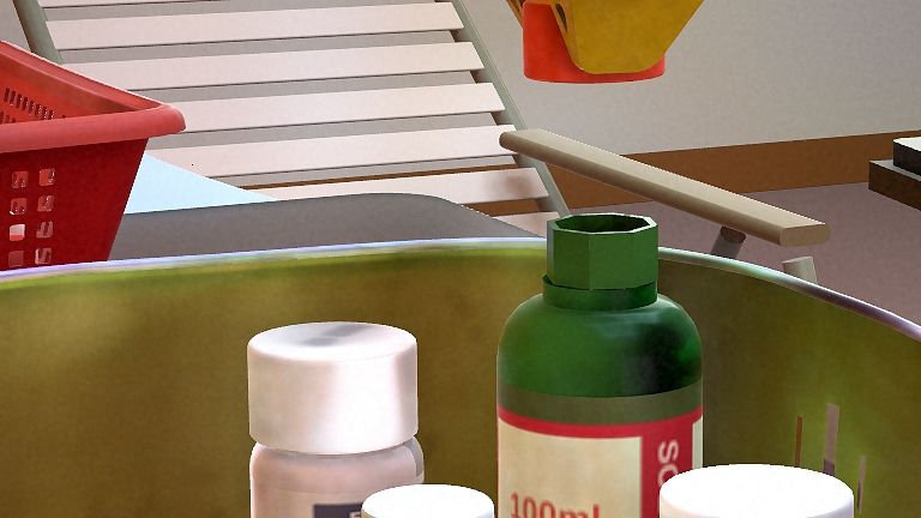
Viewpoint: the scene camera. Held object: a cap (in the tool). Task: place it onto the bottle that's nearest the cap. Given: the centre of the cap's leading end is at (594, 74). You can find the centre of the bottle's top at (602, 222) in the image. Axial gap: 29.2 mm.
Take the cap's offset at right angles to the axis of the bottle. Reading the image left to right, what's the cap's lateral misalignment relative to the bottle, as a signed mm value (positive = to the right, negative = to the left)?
-1.5 mm
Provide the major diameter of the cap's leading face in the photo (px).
141 px
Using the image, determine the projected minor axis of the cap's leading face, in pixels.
18 px
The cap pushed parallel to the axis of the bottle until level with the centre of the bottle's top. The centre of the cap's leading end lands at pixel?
(594, 223)
